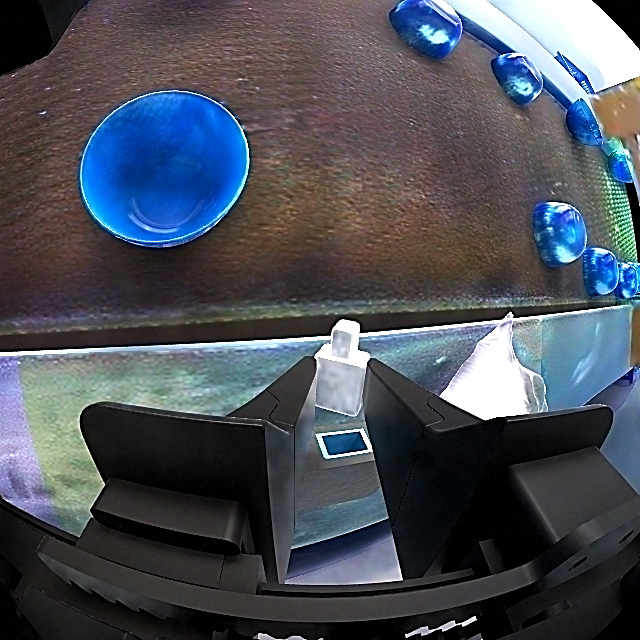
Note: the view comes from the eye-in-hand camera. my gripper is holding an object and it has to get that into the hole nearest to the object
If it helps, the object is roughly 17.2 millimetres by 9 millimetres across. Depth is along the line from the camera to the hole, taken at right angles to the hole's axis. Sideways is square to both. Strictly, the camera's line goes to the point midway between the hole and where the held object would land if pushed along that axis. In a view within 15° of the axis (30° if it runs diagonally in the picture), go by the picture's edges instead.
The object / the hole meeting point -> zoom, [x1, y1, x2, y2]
[240, 290, 420, 470]
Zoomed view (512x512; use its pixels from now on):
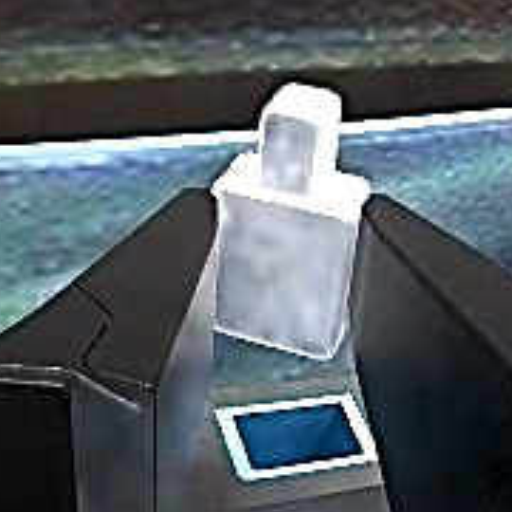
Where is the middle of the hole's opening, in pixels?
(299,435)
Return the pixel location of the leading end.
(278,327)
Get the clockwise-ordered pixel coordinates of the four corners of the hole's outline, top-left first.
(231,414), (341,401), (365,454), (252,471)
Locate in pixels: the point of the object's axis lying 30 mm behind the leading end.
(298,116)
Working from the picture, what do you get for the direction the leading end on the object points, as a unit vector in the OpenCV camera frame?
[-0.05, 0.92, 0.39]
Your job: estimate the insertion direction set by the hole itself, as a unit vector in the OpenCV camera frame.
[-0.25, 0.82, 0.52]
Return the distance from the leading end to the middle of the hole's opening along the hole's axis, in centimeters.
2.1 cm
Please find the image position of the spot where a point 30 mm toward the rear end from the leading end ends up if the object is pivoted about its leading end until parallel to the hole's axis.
(356,146)
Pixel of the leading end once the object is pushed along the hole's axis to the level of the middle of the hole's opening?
(235,420)
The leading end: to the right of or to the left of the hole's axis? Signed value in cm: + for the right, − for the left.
-0.9
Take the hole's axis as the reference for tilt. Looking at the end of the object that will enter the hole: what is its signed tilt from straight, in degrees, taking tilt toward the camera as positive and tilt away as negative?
4°
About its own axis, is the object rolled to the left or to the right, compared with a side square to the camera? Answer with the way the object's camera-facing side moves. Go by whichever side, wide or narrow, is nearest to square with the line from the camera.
Left
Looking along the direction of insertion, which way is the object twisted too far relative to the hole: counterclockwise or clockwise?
clockwise
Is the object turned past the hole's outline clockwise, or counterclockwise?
clockwise
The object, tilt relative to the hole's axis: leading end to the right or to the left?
Right
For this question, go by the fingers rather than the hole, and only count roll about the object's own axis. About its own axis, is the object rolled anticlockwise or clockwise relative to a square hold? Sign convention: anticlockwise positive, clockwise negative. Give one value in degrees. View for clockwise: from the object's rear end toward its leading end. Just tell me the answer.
-23
